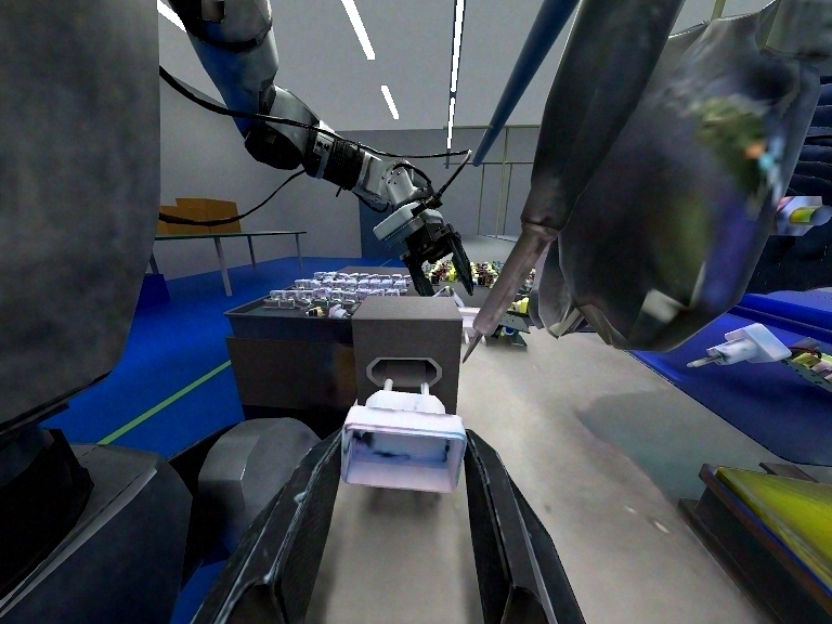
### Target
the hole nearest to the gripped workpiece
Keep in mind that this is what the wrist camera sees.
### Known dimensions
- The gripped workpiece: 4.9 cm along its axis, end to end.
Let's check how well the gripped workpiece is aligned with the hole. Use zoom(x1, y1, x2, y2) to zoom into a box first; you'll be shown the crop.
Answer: zoom(320, 330, 480, 490)
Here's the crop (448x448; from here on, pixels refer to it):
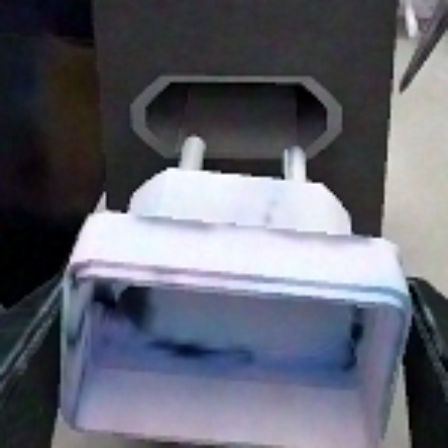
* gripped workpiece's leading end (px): [244, 145]
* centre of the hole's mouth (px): [236, 118]
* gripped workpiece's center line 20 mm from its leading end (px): [240, 216]
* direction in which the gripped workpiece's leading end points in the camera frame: [0.00, -0.32, 0.95]
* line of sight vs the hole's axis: 32 degrees
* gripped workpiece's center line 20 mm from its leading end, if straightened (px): [239, 216]
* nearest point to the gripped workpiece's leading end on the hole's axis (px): [233, 145]
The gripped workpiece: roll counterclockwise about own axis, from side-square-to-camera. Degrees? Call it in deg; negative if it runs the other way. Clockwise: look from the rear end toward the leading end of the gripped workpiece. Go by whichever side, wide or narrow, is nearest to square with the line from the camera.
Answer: -3
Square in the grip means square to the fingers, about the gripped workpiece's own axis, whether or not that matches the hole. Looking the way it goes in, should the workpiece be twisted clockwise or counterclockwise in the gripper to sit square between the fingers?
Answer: It should be twisted counterclockwise in the gripper.
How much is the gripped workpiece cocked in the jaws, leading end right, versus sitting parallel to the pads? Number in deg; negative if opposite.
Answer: -1
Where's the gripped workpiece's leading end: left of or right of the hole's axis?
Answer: right
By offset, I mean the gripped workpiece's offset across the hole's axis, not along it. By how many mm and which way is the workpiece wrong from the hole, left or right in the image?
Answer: 2.0 mm right
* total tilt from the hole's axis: 0 degrees
